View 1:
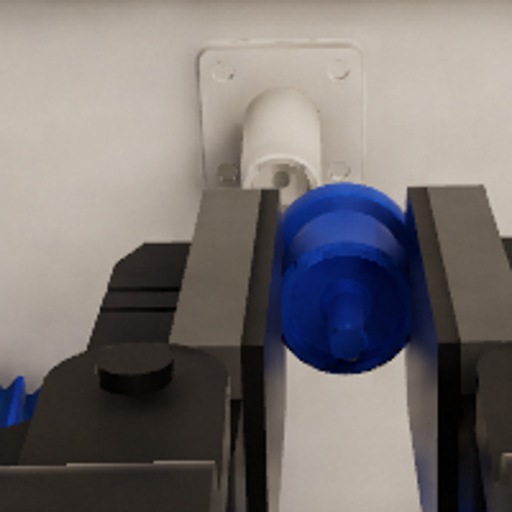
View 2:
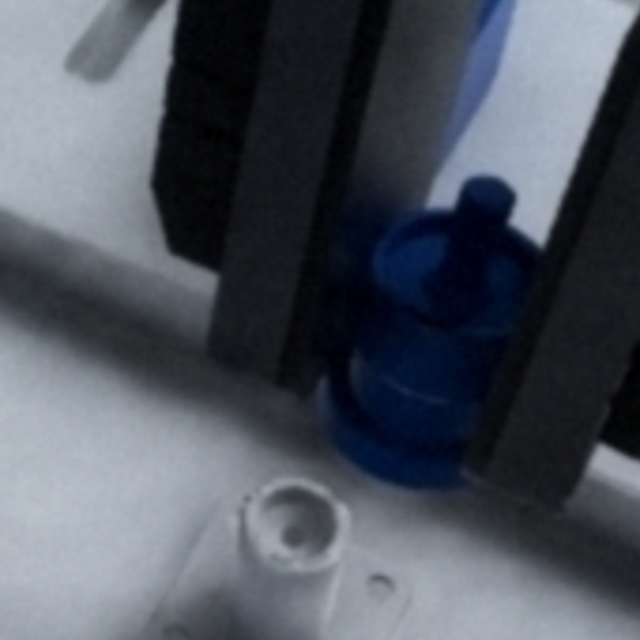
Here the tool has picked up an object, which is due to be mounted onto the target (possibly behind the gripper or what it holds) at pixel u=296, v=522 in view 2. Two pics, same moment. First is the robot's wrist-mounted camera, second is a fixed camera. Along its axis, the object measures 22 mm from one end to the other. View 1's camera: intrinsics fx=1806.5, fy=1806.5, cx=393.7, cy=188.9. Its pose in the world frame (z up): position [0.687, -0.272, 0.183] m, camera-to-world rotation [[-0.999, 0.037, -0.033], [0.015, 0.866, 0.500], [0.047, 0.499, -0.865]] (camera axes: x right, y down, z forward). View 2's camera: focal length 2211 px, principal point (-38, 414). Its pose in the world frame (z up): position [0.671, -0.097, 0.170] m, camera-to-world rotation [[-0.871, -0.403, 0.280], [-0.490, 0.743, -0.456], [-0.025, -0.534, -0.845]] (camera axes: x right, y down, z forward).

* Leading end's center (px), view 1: (343, 249)
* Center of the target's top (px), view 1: (281, 190)
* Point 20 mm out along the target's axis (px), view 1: (279, 298)
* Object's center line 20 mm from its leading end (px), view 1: (346, 336)
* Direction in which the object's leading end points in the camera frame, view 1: [-0.04, -0.33, 0.94]
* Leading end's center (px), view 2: (415, 420)
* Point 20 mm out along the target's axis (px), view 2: (326, 377)
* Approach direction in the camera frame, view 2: [0.02, 0.53, 0.84]
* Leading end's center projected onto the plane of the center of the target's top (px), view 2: (384, 531)
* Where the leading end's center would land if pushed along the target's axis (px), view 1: (340, 167)
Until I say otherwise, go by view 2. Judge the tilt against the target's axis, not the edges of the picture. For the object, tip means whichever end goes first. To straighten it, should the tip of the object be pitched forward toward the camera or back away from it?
The tip should be pitched back away from the camera.
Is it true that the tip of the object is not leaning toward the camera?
No
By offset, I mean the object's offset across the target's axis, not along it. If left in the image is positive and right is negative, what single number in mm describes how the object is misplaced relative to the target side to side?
-6.5 mm
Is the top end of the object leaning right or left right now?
Right
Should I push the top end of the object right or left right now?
Left
